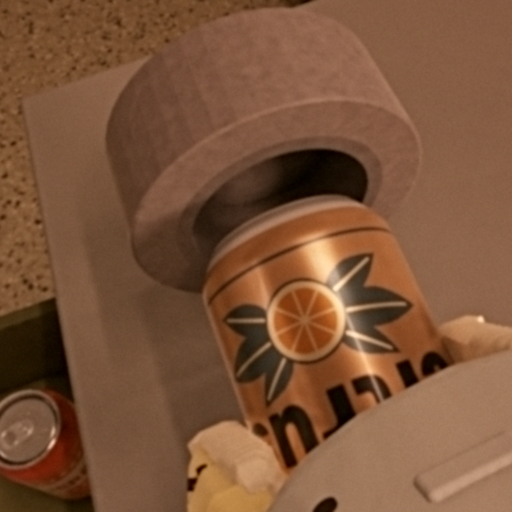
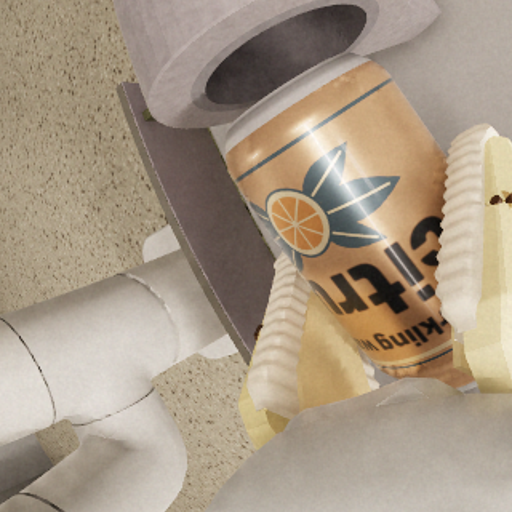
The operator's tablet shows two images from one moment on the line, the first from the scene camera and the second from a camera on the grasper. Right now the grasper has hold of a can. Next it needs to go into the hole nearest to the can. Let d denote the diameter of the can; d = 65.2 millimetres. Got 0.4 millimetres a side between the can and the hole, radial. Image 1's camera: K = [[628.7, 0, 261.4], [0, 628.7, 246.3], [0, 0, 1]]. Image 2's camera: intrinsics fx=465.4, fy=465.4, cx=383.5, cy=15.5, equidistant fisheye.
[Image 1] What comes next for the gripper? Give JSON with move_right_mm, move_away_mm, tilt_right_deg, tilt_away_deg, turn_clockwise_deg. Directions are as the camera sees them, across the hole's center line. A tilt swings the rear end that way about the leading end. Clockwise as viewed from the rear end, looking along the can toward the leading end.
{"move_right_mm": 2.3, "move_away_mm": 6.8, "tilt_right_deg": 1, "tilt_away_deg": -10, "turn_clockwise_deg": 0}

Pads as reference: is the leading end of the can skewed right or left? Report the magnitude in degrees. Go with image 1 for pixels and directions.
right, 3°

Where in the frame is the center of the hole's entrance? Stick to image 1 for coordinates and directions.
[281, 213]

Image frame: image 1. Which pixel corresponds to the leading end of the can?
[284, 235]

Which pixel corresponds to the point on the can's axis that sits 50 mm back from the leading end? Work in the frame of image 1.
[342, 376]

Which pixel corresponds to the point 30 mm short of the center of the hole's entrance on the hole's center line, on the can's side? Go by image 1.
[312, 284]

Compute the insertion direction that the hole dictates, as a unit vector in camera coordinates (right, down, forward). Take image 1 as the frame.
[-0.32, -0.80, 0.50]

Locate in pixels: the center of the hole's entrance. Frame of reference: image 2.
[288, 59]

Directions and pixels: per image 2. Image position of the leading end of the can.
[288, 92]

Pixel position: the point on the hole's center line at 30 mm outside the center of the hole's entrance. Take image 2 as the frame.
[327, 130]

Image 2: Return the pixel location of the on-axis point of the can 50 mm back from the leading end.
[370, 211]

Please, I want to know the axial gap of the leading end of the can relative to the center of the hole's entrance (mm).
12.6 mm

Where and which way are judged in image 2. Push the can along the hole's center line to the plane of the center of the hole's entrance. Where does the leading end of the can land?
[272, 62]

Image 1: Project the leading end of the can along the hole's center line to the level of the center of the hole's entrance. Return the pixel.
[271, 207]
